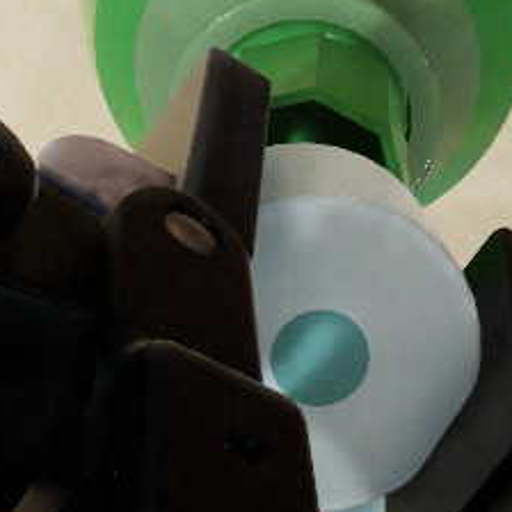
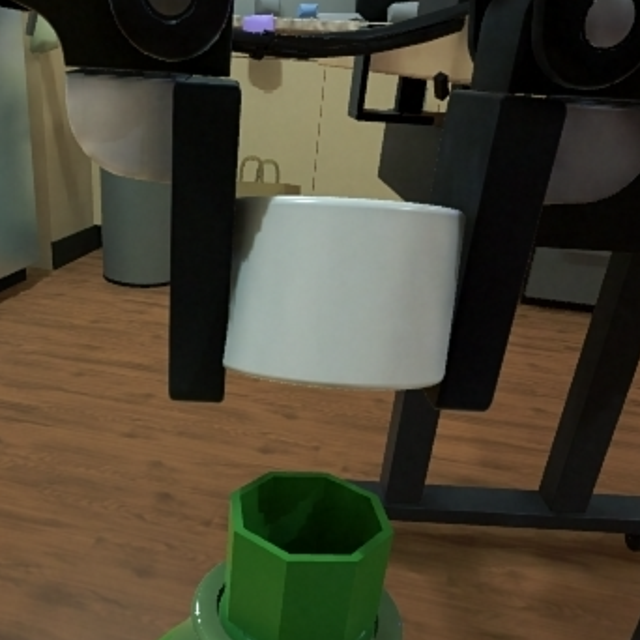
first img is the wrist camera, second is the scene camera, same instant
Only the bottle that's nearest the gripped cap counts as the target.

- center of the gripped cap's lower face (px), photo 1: (295, 285)
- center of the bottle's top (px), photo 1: (300, 187)
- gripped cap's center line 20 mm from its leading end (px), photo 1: (319, 355)
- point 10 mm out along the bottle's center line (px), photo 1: (297, 229)
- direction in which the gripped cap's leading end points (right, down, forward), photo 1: [-0.12, -0.13, 0.98]
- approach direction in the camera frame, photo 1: [0.02, -0.31, 0.95]
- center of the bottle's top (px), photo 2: (309, 512)
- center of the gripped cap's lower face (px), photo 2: (327, 369)
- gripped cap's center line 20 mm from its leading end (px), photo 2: (342, 211)
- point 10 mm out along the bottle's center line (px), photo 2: (316, 453)
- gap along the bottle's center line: 23 mm
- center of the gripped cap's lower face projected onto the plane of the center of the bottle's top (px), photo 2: (308, 511)
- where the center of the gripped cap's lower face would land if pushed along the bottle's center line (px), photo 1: (301, 185)
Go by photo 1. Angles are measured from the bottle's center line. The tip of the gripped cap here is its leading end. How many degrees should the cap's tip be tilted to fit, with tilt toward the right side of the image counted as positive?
7°
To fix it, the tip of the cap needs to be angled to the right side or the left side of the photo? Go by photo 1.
It needs to be angled to the right side.
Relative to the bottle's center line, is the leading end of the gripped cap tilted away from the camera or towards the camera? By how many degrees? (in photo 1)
away, 11 degrees
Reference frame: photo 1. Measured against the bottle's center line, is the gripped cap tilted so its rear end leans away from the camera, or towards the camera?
towards
